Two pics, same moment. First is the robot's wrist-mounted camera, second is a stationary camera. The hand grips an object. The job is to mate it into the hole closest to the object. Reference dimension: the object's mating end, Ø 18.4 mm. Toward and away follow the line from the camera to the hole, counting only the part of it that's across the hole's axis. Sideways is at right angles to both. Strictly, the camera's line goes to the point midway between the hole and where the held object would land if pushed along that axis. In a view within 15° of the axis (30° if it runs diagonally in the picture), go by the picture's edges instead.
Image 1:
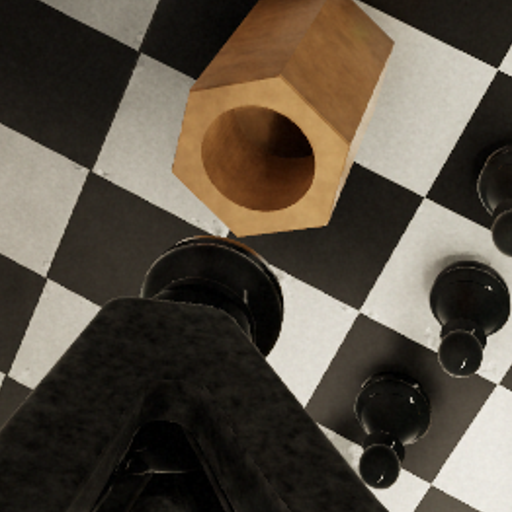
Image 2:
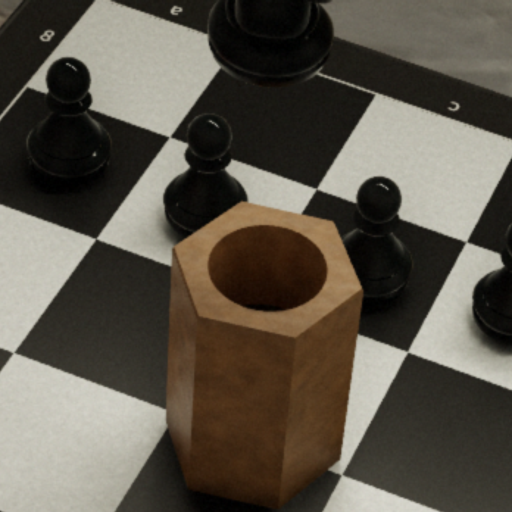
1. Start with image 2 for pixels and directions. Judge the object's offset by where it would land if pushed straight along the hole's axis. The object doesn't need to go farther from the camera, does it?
No, it doesn't.
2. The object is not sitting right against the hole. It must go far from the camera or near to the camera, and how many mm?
Near to the camera, by 5.8 mm.
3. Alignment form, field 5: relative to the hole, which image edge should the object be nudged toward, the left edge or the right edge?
Right edge
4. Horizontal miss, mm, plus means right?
-2.6 mm
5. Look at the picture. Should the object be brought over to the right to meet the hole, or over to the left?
right
